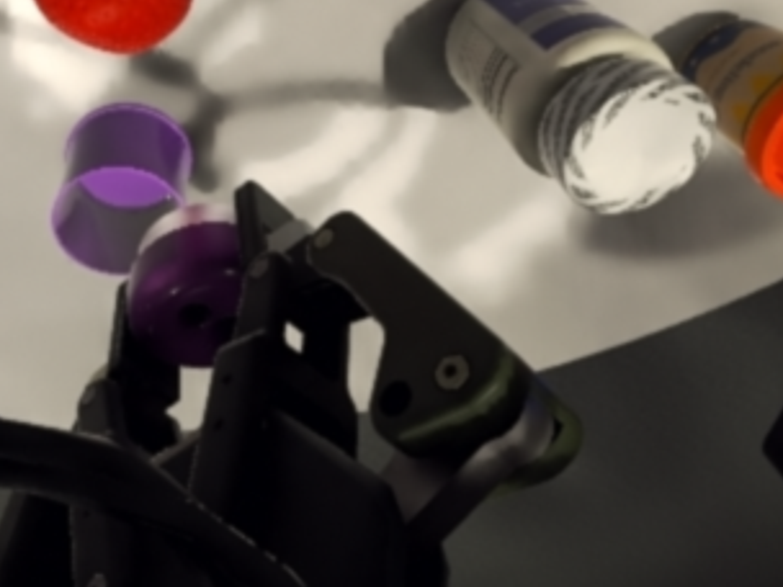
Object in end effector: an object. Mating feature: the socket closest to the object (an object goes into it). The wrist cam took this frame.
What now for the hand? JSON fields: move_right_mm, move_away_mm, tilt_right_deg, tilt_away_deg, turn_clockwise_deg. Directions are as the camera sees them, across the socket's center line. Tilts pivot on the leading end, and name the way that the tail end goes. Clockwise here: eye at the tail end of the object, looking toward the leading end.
{"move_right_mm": -26.4, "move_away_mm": 3.8, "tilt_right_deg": -4, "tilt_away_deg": -3, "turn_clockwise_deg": 0}
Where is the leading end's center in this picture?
(205, 255)
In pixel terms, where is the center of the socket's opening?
(121, 224)
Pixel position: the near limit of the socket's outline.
(121, 169)
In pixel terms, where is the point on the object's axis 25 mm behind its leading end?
(213, 317)
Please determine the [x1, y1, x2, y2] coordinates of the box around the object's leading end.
[138, 203, 269, 301]
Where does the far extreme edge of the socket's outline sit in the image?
(120, 272)
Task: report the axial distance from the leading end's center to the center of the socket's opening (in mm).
19.6 mm
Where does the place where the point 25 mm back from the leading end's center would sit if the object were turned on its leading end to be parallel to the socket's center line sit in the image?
(207, 313)
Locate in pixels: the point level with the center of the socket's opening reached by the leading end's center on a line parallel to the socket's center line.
(203, 217)
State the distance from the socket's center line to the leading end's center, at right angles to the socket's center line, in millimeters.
26.7 mm
